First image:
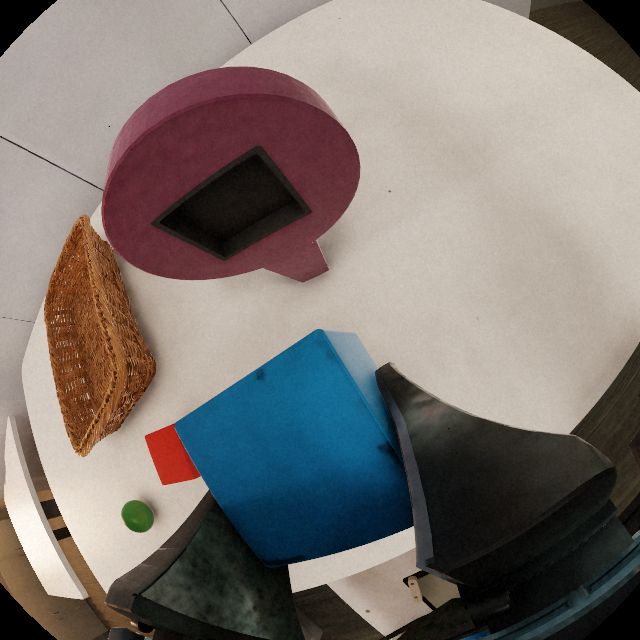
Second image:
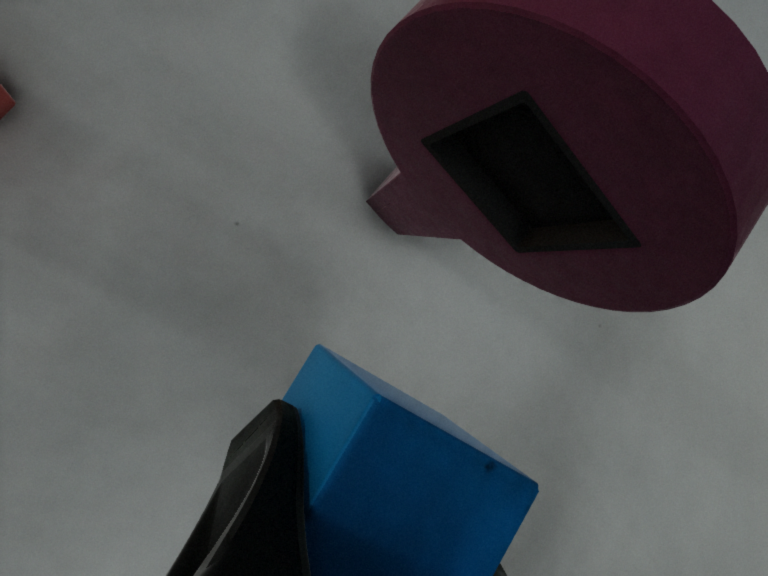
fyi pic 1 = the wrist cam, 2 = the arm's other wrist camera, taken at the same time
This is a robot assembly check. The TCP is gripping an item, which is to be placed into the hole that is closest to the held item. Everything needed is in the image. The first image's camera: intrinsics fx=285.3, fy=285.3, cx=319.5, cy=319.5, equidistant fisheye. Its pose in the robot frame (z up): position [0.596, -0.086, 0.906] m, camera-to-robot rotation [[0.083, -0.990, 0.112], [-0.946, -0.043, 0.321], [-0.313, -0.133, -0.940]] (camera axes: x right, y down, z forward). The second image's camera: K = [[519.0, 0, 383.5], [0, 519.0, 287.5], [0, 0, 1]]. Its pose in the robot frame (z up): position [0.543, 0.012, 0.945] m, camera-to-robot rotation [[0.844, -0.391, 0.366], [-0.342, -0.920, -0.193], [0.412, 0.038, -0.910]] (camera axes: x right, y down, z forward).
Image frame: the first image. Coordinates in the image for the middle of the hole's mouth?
(236, 214)
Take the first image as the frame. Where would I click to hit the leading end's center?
(274, 373)
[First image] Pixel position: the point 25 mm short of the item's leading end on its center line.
(316, 442)
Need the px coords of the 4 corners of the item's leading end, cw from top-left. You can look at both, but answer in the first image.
(170, 424), (318, 325), (355, 330), (253, 395)
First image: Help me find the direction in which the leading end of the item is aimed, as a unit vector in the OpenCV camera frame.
[-0.52, -0.83, 0.19]
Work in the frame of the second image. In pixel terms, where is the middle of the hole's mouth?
(520, 188)
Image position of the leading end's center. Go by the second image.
(418, 407)
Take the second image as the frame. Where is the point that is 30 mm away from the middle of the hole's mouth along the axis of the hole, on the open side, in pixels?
(467, 255)
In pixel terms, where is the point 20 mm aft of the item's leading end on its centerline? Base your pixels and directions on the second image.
(379, 475)
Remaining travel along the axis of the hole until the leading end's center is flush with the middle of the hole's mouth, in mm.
78.4 mm
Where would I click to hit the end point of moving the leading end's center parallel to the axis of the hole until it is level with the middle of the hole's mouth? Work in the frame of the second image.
(576, 194)
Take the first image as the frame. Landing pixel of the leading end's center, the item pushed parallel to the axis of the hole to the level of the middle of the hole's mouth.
(223, 187)
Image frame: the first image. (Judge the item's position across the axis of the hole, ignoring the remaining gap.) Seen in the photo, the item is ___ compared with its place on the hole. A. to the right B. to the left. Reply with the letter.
B
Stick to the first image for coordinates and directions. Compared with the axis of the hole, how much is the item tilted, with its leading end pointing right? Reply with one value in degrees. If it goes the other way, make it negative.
-12
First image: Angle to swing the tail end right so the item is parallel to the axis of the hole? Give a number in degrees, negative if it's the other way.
-12
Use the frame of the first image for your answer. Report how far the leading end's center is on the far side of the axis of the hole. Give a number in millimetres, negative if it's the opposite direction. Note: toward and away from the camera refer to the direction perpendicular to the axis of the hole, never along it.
-20.8
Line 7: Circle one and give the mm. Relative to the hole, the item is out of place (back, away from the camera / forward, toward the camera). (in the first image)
Forward, toward the camera, 20.8 mm
